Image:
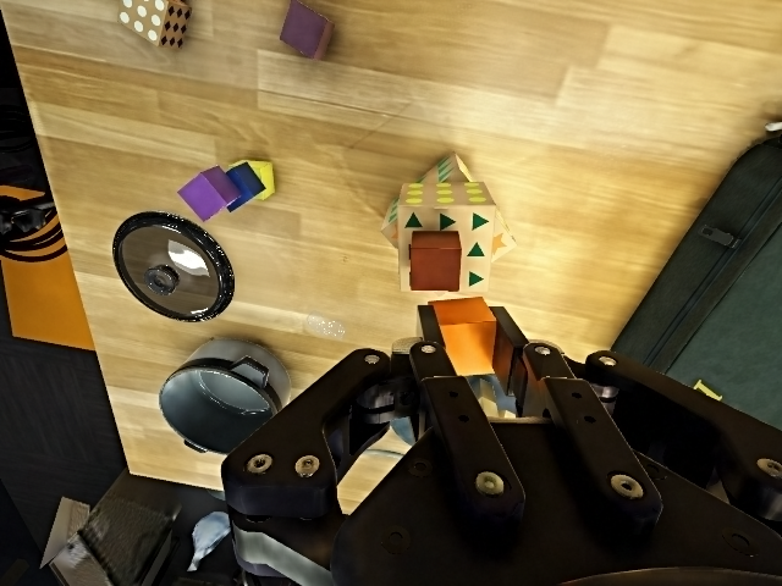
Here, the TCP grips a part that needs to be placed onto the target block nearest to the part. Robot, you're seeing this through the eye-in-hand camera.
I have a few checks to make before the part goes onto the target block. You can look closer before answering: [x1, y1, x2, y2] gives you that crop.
[360, 220, 540, 400]
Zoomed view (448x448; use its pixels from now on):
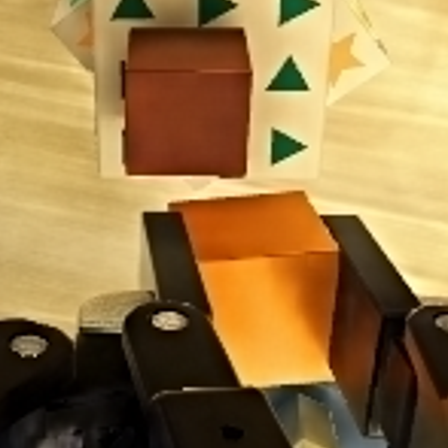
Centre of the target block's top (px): [186, 125]
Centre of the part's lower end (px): [238, 255]
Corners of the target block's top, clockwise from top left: [123, 69], [253, 70], [246, 179], [124, 177]
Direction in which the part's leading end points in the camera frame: [-0.01, -0.38, 0.93]
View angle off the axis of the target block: 26°
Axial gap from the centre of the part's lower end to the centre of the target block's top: 25 mm
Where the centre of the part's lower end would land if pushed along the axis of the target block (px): [231, 191]
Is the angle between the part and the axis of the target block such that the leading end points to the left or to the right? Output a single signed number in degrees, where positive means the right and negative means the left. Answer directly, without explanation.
-6
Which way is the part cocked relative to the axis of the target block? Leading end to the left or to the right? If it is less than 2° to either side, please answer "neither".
Left
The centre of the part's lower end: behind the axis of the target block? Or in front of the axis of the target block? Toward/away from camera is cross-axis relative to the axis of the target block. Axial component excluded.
Behind
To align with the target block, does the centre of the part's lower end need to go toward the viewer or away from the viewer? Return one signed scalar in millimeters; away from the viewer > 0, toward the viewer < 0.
-16
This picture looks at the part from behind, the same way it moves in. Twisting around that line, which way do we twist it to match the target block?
Clockwise.
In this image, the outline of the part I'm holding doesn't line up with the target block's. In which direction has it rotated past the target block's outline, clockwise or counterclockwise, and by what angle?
Counterclockwise, 4°.
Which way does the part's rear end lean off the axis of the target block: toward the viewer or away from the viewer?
Toward
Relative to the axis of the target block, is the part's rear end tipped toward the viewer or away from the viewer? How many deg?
6° toward
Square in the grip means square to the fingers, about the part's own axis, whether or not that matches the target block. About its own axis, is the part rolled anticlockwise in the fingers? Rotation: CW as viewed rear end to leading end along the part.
Yes
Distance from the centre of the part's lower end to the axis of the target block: 18 mm
